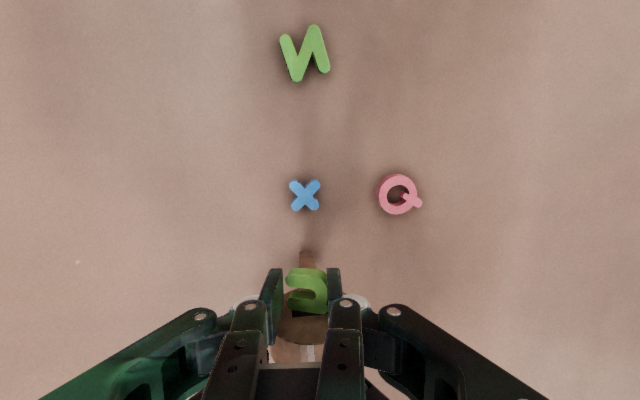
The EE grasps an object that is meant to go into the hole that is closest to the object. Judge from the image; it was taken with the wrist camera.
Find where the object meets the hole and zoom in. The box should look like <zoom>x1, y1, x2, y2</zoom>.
<zoom>270, 250, 370, 350</zoom>
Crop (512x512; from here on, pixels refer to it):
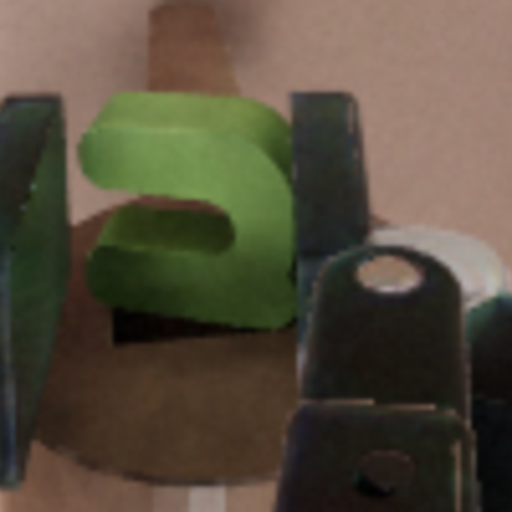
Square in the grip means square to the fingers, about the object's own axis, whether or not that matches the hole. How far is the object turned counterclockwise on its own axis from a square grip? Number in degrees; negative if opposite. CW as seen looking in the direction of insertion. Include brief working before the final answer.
Across its leading end, its midline runs from (116, 294) to (300, 309)
Square in the fingers, that would run from (111, 308) to (302, 295)
So it's rolled about 14° clockwise
Answer: -14
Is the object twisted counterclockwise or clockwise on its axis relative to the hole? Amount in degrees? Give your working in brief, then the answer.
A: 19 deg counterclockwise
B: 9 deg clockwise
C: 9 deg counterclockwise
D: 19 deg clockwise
Across its leading end, its midline runs from (116, 294) to (300, 309)
Matched to the hole, that would run from (111, 313) to (301, 290)
So it's rolled about 19° clockwise
Answer: D
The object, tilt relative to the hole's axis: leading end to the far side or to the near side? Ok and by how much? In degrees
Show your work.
Leading end at (206, 301)
20 mm back along its center line: (192, 138)
If it were straight, that would be at (198, 140)
The difference has a component of 2.3 px to the far side
At about 4.72 px/mm, that's 2.3 / 4.72 = 0.5 mm
Its tail end leans asin(0.5 / 20) = 1° that way, so its leading end points to the near side
Answer: Near side, 1 deg
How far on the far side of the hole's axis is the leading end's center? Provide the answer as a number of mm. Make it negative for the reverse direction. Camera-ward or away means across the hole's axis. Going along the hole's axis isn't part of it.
-1.7
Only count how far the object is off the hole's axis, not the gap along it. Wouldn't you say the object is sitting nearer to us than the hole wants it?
Yes
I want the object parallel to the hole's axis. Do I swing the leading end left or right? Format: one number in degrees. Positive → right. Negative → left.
-2
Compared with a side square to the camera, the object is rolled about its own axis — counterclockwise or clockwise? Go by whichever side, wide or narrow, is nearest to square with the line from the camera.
Clockwise
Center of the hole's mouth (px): (220, 309)
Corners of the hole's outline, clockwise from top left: (108, 295), (325, 275), (337, 324), (109, 346)
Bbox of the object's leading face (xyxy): [104, 272, 307, 333]
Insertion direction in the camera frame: [0.04, 0.97, 0.25]
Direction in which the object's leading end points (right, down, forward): [0.07, 0.97, 0.23]
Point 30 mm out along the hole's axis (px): (209, 67)
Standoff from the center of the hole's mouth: 2.4 mm
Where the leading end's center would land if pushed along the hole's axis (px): (207, 320)
